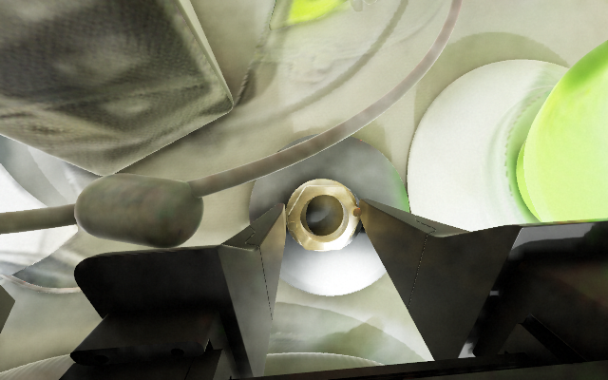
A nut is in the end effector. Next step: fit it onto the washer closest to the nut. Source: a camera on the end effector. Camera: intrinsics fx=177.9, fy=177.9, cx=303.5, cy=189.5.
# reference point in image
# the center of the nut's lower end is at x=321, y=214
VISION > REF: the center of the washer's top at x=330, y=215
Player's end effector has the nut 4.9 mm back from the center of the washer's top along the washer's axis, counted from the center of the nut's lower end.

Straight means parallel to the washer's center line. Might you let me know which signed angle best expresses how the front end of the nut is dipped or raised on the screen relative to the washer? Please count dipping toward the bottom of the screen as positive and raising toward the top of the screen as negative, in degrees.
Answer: -10.2°
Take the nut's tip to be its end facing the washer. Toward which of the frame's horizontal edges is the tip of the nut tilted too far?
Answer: Toward the top edge
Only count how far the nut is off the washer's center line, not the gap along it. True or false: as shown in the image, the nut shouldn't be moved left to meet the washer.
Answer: True
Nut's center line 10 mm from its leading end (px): x=324, y=218
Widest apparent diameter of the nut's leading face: 71 px
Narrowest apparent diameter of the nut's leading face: 69 px
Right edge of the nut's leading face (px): x=356, y=214
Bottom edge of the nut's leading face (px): x=321, y=248
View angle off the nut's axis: 15.6°
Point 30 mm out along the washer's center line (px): x=341, y=219
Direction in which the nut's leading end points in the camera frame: [-0.05, -0.09, 0.99]
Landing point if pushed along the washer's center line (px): x=320, y=214
